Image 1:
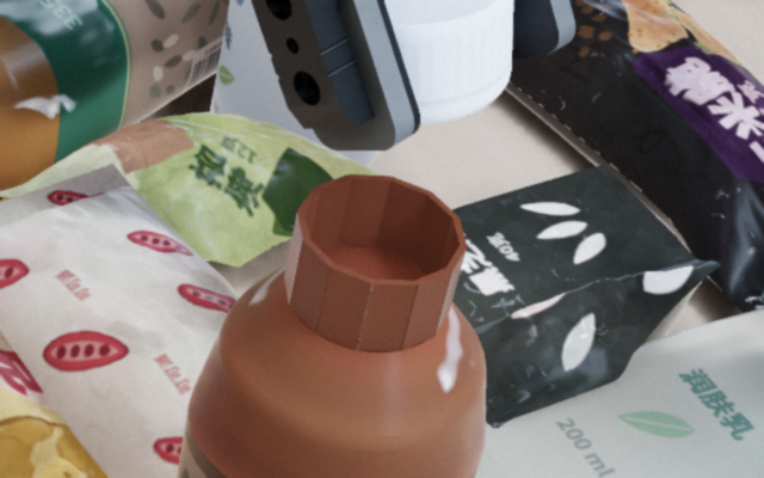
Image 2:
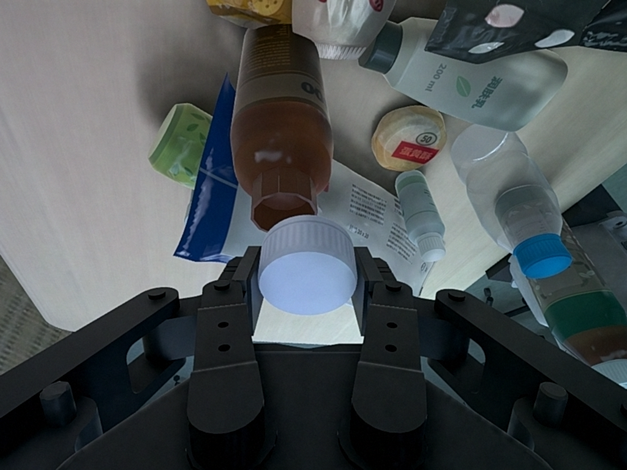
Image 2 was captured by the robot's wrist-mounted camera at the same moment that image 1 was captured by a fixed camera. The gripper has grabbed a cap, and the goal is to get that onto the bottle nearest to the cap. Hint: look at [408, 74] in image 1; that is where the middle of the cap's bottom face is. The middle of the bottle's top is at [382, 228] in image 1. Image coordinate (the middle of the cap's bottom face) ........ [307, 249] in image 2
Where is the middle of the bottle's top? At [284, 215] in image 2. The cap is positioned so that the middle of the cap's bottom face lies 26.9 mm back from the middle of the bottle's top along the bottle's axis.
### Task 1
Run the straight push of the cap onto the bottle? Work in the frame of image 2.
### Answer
No. Tilt the cap's tail end 3 degrees right and 11 degrees to the far side, pivoting on its leading end. Shift the cap 10 mm left and 9 mm to the far side. Then slide it straight on.
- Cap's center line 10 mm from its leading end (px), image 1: [408, 28]
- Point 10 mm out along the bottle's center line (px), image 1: [391, 188]
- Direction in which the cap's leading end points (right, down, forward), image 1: [0.00, 0.82, 0.57]
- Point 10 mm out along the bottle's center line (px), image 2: [284, 231]
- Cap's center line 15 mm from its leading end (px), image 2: [307, 275]
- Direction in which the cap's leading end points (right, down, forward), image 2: [-0.01, -0.66, 0.75]
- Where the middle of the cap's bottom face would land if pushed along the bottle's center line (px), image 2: [304, 202]
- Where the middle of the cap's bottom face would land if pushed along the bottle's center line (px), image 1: [383, 184]
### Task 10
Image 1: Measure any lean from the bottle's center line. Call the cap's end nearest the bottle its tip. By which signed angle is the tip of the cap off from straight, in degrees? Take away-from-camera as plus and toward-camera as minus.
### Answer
-4°
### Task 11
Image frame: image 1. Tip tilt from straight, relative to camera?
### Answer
4° toward the camera.
